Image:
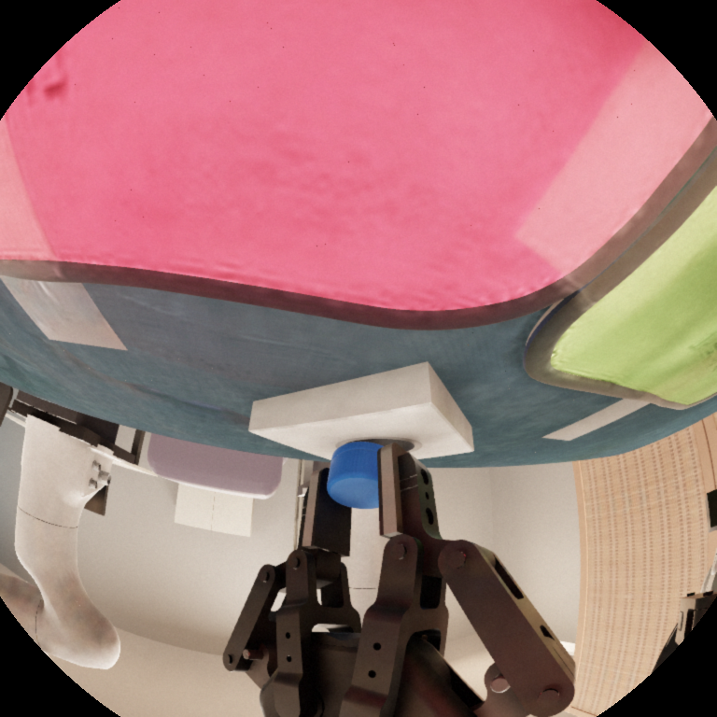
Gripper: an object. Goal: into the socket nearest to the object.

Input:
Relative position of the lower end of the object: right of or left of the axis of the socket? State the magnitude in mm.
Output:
Left, 6.2 mm

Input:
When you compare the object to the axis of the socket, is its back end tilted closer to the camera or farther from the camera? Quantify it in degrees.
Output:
Closer, 26.9°

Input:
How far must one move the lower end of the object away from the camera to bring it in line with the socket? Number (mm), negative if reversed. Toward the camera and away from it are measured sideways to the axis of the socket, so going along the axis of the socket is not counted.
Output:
2.4

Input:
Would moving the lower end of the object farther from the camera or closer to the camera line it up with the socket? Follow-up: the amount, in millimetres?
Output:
Farther, 2.4 mm

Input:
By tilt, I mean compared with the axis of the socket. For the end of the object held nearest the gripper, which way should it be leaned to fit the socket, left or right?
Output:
right

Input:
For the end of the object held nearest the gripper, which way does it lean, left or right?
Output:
left

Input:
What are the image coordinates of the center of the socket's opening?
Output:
(378, 447)

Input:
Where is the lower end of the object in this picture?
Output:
(365, 462)

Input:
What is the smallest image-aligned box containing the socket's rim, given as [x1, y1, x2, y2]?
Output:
[343, 438, 414, 454]

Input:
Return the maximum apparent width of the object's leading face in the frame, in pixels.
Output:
67 px

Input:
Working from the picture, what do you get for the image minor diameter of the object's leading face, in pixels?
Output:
39 px

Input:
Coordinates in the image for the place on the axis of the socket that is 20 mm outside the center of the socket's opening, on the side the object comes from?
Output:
(378, 490)

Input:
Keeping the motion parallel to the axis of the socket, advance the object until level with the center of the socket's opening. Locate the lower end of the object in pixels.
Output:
(365, 446)

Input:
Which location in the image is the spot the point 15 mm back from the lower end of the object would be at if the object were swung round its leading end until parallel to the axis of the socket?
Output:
(364, 495)
